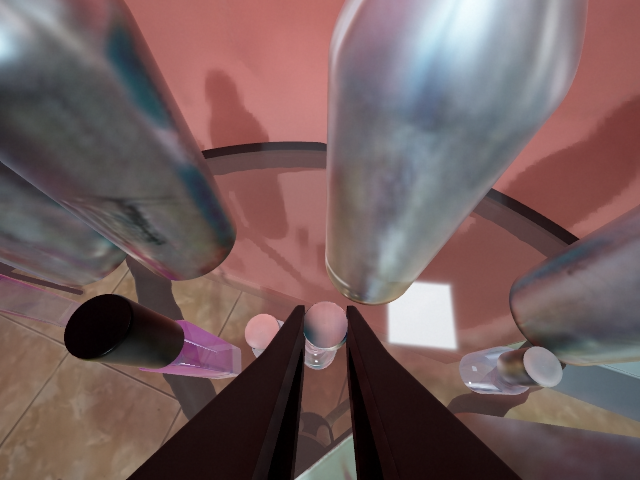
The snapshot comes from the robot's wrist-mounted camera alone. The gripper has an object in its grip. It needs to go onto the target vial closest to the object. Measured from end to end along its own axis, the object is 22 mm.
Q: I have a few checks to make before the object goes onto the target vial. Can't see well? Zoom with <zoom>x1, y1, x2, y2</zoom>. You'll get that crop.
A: <zoom>270, 270, 370, 370</zoom>
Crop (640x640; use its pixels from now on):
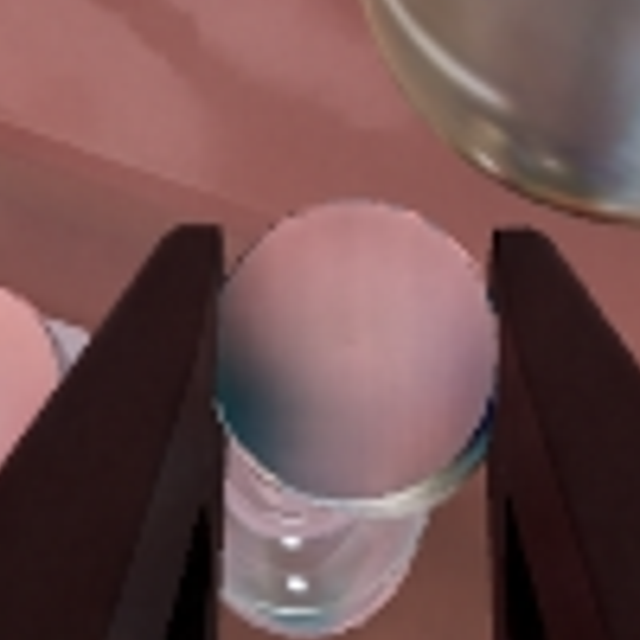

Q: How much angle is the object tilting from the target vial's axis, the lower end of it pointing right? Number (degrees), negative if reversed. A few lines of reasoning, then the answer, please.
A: Lower end at [381, 385]
20 mm back along its center line: [354, 351]
If it were straight, that would be at [388, 322]
The difference has a component of 33.7 px left
At about 17.49 px/mm, that's 33.7 / 17.49 = 1.9 mm
Its back end leans asin(1.9 / 20) = 5° that way, so its lower end points right
So: 5

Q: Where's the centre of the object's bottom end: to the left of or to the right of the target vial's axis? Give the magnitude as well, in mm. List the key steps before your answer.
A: Lower end at [381, 385], target vial at [293, 436]
Gap along the axis ≈ 22.1 mm
Pushed straight on, it lands at [376, 436]
Its miss has a component of 82.8 px right
Scale that way ≈ 12.86 px/mm
Offset = 82.8 / 12.86 = 6.4 mm
So: 6.4 mm right

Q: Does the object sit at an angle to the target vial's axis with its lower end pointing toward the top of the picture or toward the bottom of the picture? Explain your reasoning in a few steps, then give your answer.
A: Lower end at [381, 385]
20 mm back along its center line: [354, 351]
If it were straight, that would be at [388, 322]
The difference has a component of 28.7 px toward the bottom of the picture
At about 17.85 px/mm, that's 28.7 / 17.85 = 1.6 mm
Its back end leans asin(1.6 / 20) = 5° that way, so its lower end points toward the top of the picture
So: up
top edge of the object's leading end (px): [379, 259]
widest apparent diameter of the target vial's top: 167 px
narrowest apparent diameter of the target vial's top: 157 px
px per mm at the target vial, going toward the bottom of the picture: 13.4
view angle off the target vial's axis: 9°
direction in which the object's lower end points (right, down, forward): [0.11, 0.38, 0.92]
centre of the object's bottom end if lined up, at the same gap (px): [285, 384]
